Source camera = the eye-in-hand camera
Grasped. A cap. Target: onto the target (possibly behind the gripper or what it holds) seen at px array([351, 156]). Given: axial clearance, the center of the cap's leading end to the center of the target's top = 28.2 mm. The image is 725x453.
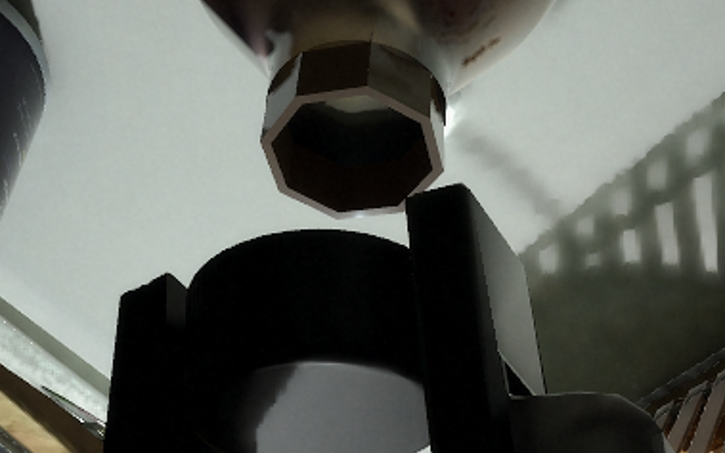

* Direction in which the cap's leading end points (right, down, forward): [0.03, -0.77, 0.63]

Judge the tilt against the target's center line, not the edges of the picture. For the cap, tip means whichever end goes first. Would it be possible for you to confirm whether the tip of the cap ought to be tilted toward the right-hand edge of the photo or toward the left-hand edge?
It ought to be tilted toward the right-hand edge.
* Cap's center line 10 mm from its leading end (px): (318, 377)
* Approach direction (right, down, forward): [0.14, -0.66, 0.74]
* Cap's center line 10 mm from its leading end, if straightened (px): (309, 369)

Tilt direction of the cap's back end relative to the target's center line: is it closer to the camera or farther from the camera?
Farther

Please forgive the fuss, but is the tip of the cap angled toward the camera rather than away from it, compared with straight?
Yes
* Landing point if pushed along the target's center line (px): (334, 142)

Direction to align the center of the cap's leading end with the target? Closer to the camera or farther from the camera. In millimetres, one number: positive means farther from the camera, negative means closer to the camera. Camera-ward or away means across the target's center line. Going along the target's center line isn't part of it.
+2

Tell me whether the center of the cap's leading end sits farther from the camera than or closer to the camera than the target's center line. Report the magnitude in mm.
2 mm closer
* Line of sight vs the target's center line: 43 degrees
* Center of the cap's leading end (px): (316, 300)
